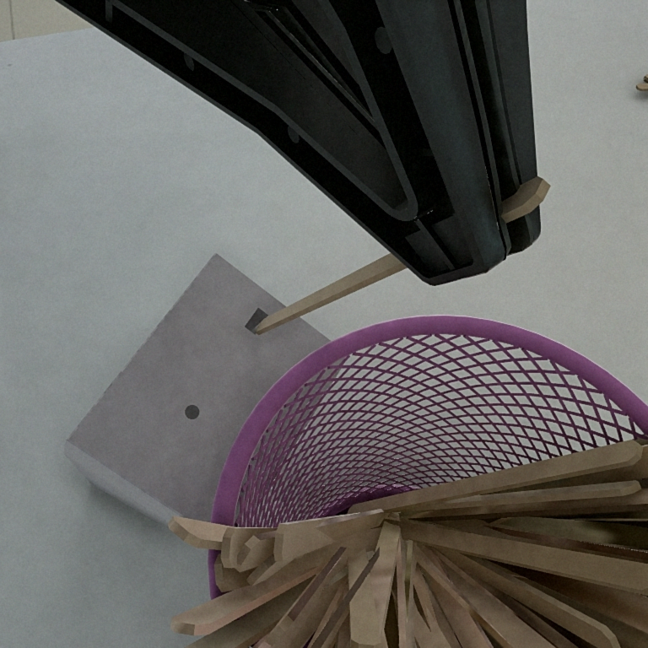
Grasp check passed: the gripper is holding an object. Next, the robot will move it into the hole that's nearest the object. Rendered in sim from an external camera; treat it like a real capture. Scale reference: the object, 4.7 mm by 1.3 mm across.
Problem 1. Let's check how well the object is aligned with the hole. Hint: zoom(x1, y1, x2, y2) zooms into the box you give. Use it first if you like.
zoom(220, 270, 320, 370)
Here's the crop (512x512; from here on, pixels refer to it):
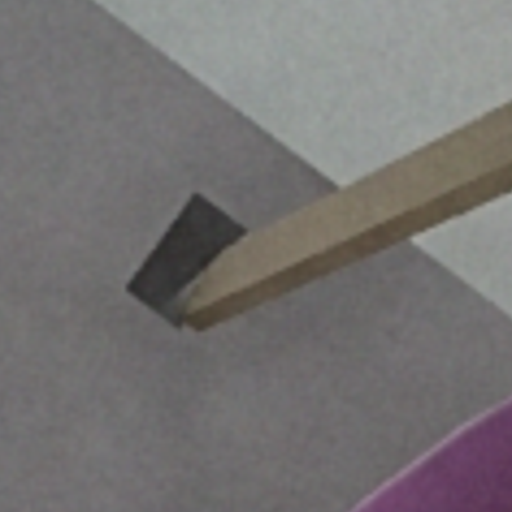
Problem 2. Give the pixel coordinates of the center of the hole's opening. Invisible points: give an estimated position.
[187, 260]
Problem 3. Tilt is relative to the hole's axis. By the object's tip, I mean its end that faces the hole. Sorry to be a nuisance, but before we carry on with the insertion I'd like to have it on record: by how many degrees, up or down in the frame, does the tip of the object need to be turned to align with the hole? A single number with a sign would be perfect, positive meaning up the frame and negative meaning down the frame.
-6°
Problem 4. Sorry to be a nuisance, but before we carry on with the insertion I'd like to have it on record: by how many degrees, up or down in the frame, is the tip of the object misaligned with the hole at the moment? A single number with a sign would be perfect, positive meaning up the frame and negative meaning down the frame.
+6°
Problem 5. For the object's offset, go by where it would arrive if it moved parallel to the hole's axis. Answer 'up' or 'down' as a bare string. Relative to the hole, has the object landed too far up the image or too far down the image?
down
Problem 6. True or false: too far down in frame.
True
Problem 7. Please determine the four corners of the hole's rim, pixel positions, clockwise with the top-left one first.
[195, 190], [249, 231], [180, 330], [124, 289]
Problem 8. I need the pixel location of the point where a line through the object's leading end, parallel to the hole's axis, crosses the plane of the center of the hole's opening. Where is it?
[190, 305]
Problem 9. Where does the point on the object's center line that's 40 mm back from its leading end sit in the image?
[488, 156]
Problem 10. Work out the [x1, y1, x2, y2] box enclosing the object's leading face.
[170, 252, 236, 336]
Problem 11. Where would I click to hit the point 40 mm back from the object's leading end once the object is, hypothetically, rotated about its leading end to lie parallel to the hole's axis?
[483, 62]
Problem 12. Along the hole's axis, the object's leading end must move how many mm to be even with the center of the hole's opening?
2.5 mm
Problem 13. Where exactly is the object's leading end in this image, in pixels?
[203, 294]
